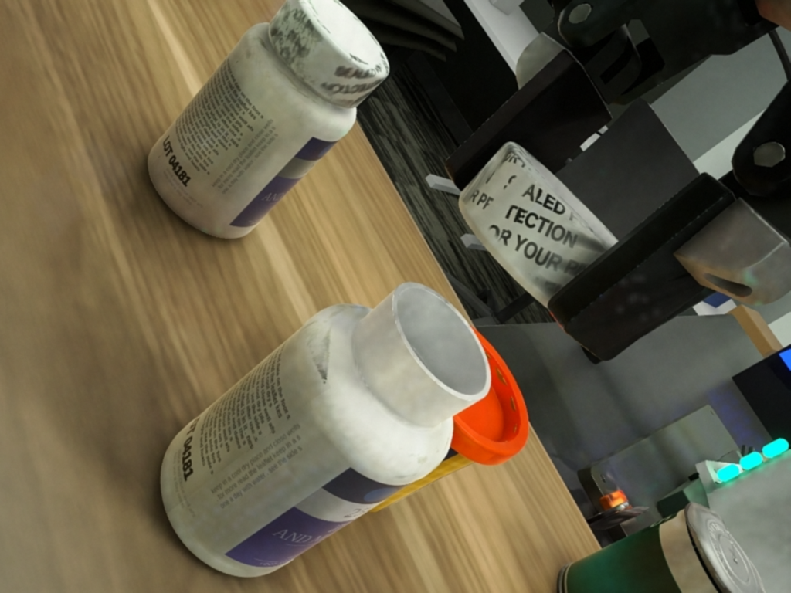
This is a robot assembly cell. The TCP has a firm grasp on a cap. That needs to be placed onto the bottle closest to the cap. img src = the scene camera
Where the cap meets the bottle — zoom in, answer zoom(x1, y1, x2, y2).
zoom(330, 70, 670, 410)
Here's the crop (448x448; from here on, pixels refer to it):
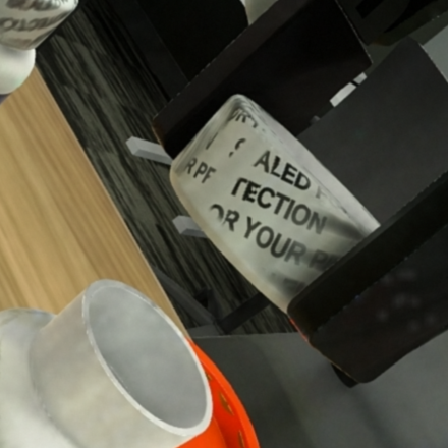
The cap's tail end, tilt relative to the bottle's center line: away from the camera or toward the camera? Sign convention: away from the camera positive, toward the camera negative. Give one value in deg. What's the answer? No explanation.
9
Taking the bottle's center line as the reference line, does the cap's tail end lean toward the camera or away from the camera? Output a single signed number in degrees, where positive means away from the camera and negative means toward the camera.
9
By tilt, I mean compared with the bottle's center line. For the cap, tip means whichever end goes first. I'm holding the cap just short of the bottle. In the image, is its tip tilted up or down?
Down
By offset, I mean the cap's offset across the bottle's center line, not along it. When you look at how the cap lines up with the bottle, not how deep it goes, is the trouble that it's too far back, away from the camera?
Yes
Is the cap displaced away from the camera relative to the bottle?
Yes
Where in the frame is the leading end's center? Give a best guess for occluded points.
(249, 252)
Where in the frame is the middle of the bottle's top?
(150, 354)
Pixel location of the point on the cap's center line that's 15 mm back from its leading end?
(317, 187)
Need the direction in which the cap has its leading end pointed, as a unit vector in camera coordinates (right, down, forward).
[-0.67, 0.68, 0.31]
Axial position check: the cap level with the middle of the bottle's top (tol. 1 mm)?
no
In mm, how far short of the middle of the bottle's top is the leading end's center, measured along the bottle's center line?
23 mm
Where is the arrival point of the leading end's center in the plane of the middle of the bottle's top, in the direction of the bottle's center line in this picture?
(150, 327)
